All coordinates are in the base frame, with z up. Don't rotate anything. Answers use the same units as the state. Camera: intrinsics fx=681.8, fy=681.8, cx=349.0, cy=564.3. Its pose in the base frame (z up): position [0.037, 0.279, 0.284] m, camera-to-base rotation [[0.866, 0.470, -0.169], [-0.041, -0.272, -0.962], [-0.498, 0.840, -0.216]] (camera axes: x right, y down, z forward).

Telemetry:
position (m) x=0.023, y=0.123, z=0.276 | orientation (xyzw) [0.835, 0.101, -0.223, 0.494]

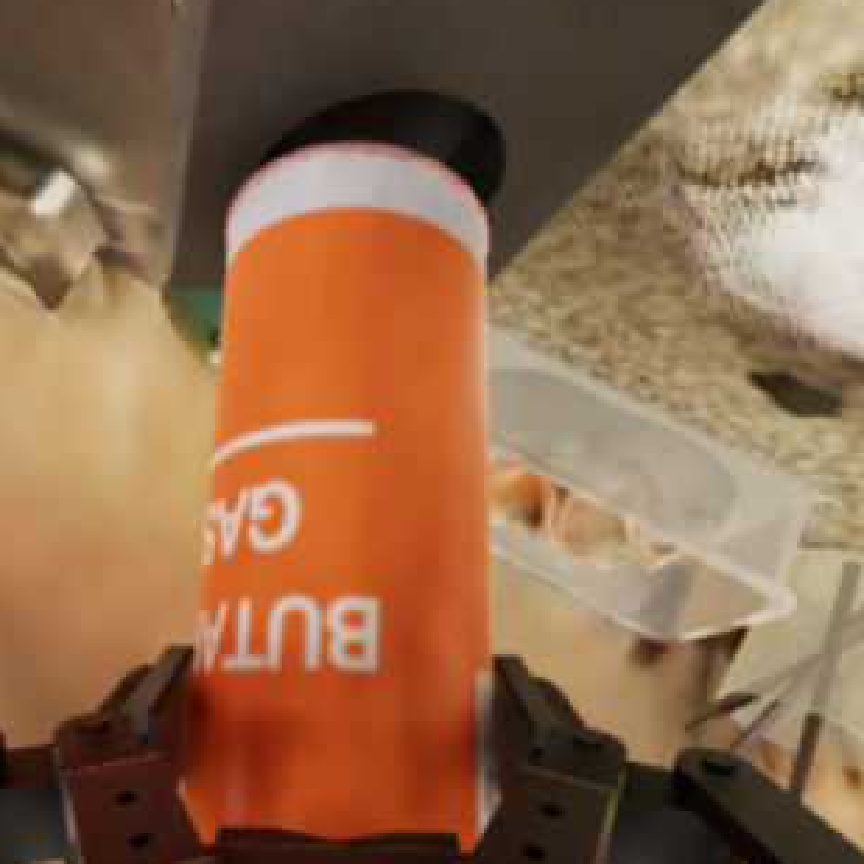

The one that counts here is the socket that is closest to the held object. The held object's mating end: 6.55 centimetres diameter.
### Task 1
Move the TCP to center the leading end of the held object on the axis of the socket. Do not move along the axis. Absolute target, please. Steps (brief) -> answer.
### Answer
Now at x=0.023, y=0.123, z=0.276
Move by x=0.006, y=-0.004, z=-0.005
x: 0.023 + 0.006 = 0.029
y: 0.123 - 0.004 = 0.119
z: 0.276 - 0.005 = 0.271
Answer: x=0.029, y=0.119, z=0.271
